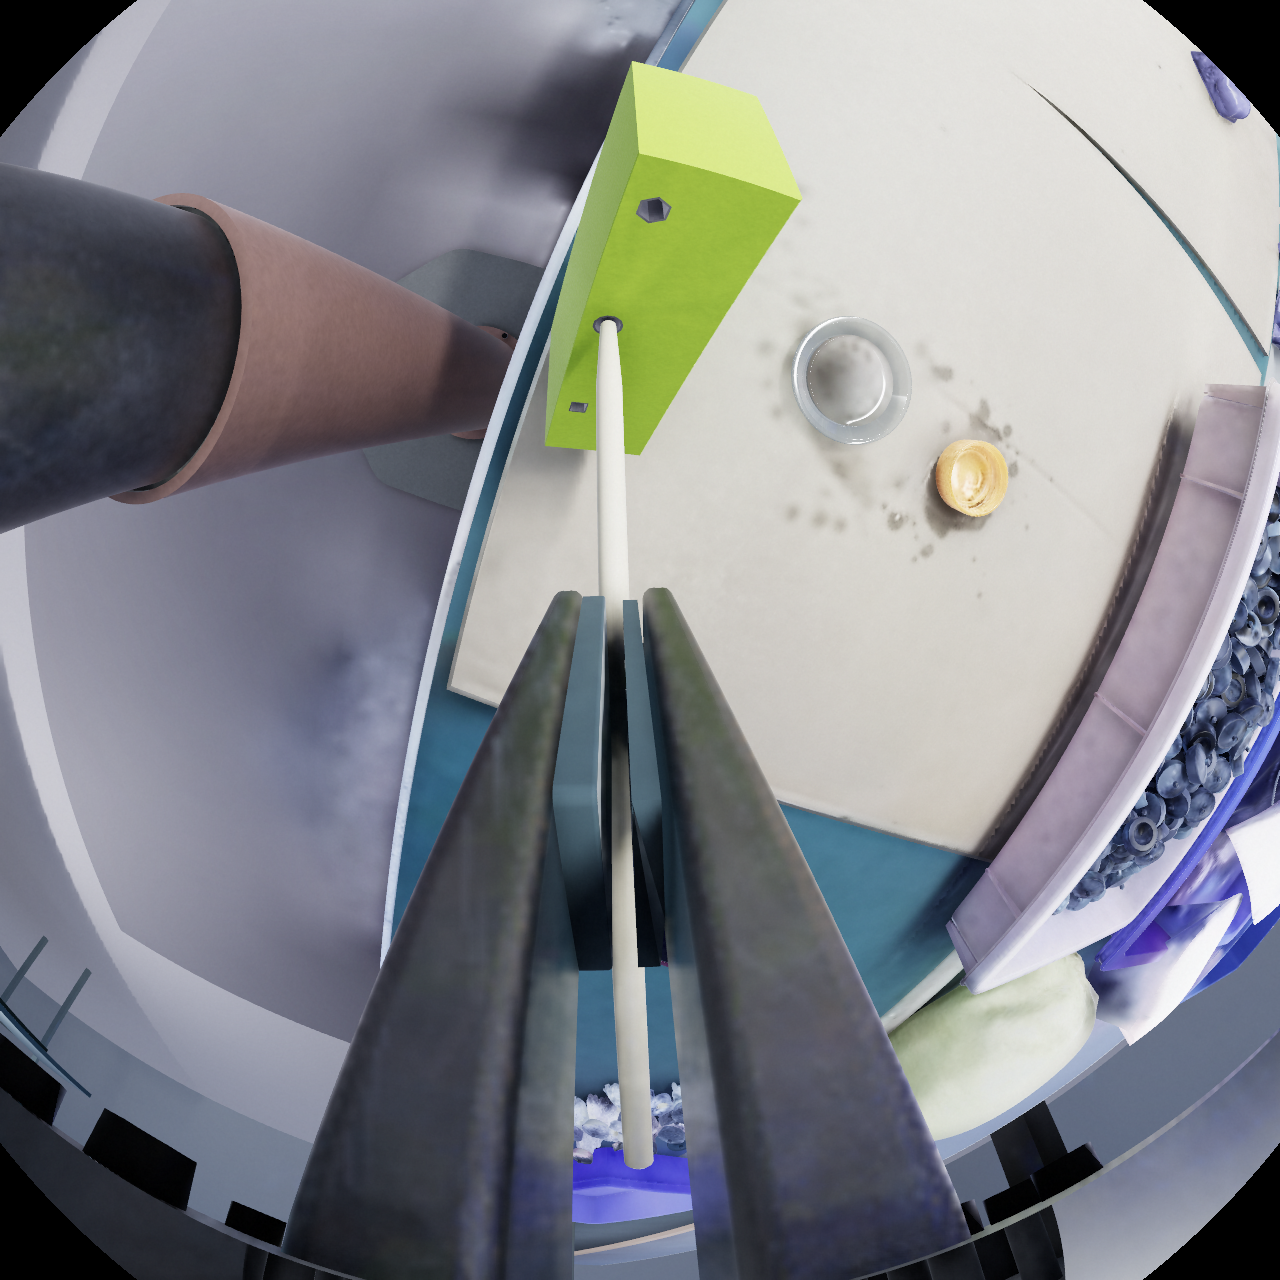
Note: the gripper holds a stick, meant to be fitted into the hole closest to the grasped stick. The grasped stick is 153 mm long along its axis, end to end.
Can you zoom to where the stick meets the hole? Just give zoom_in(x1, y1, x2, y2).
zoom_in(530, 280, 700, 450)
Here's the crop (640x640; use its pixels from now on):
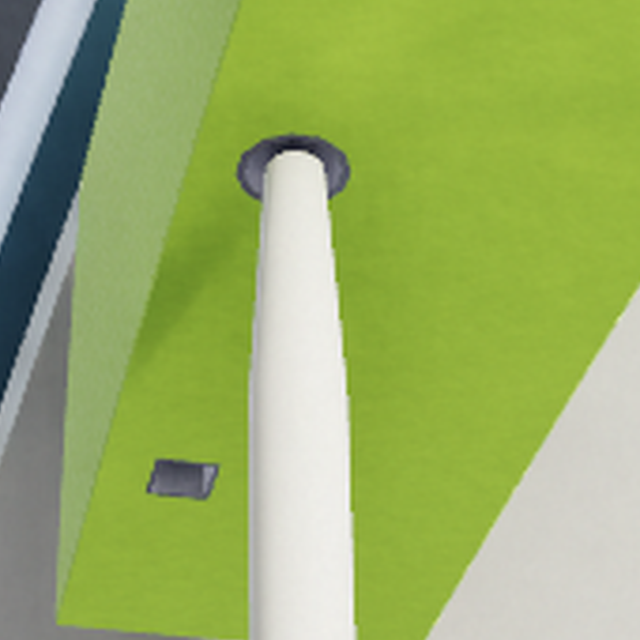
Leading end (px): (294, 167)
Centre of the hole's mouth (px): (293, 171)
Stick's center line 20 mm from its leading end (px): (298, 422)
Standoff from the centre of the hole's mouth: 4 mm
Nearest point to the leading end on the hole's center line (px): (293, 215)
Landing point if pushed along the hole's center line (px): (294, 124)

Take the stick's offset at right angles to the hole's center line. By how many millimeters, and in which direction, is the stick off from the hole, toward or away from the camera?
4 mm toward the camera

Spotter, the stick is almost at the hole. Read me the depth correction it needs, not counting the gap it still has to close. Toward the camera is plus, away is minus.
-4 mm

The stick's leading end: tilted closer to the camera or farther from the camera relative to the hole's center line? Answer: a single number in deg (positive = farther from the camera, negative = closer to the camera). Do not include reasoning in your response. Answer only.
5

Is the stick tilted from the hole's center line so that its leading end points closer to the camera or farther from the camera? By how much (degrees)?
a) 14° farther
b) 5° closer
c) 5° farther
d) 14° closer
c

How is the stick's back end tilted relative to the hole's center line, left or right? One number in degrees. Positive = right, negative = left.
0
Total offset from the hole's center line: 4 mm
